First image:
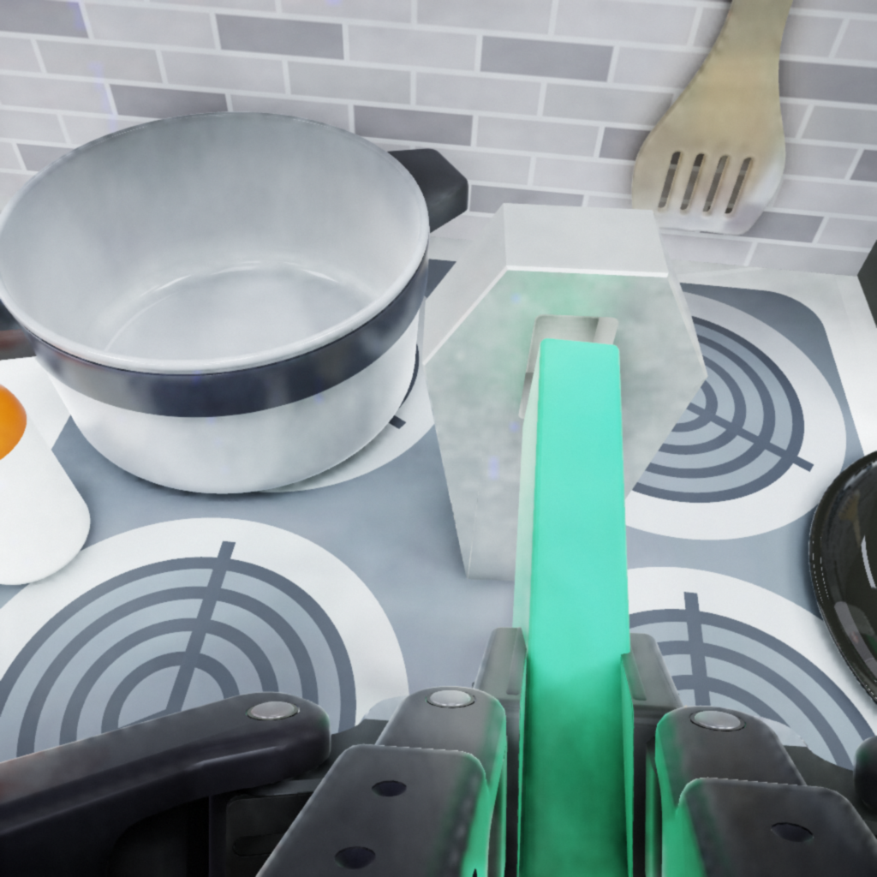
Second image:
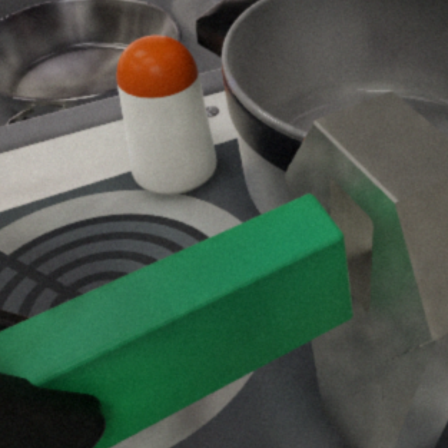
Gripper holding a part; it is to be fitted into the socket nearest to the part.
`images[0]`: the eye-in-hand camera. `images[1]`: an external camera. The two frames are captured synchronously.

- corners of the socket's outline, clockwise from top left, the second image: (329, 176), (373, 221), (369, 315), (330, 270)
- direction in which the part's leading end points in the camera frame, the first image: [0.10, -0.81, 0.57]
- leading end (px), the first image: (567, 386)

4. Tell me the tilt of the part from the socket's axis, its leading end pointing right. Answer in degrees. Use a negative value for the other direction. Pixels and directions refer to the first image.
+5.3

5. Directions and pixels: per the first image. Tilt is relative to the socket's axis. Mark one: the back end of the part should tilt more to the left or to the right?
right

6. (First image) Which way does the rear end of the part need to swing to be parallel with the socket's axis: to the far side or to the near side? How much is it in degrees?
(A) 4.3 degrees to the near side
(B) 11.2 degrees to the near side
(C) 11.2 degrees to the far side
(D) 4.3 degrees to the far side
A

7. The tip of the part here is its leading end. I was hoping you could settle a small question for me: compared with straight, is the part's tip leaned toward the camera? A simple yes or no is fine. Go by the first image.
Yes
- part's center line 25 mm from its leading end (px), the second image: (224, 310)
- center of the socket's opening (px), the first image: (565, 371)
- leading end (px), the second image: (334, 256)
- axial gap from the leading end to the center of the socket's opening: 4.1 mm
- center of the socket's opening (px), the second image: (350, 247)
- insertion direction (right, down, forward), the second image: [0.81, -0.34, 0.48]
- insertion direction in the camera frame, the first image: [0.03, -0.76, 0.65]
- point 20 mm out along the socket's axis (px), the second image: (267, 288)
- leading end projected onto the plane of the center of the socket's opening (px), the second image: (350, 248)
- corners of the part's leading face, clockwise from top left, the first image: (540, 334), (620, 342), (591, 431), (522, 424)

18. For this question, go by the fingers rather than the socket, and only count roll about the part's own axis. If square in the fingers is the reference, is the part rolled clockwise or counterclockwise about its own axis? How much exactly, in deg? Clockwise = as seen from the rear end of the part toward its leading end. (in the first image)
9.4 degrees clockwise
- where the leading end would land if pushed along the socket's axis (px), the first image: (566, 371)

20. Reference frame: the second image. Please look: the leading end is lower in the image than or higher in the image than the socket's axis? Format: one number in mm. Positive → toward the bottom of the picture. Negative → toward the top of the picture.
+0.1
